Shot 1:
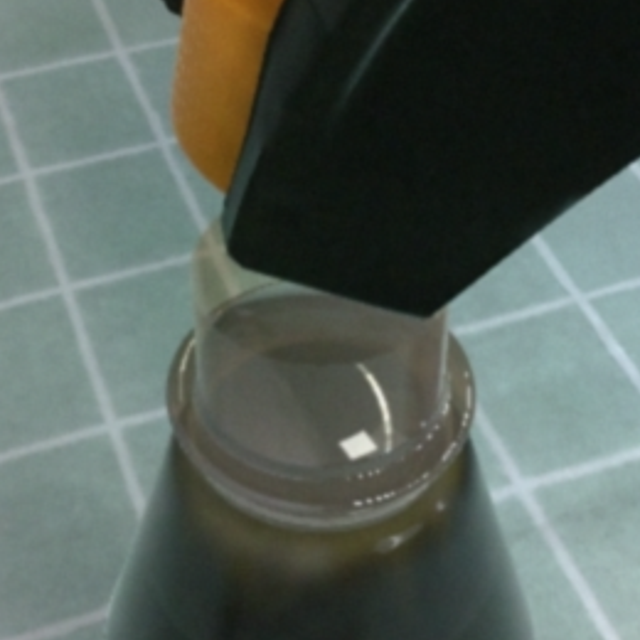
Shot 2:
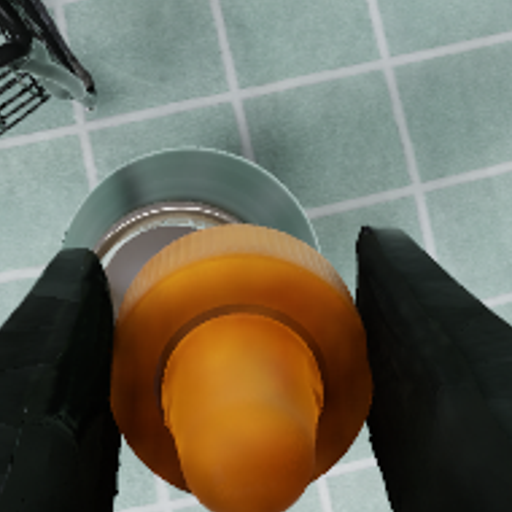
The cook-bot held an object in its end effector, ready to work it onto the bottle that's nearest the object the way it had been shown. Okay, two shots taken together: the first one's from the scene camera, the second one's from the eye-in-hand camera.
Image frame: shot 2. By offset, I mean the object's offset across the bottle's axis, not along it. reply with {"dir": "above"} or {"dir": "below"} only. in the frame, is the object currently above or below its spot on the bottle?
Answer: {"dir": "below"}
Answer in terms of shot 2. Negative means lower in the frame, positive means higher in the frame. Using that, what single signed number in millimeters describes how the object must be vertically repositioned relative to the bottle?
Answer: +2.6 mm
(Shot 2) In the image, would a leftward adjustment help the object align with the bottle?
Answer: Yes
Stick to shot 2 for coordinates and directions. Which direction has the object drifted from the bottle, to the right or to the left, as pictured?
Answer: It has drifted to the right.
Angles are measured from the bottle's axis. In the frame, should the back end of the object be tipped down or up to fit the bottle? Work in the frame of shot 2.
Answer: up
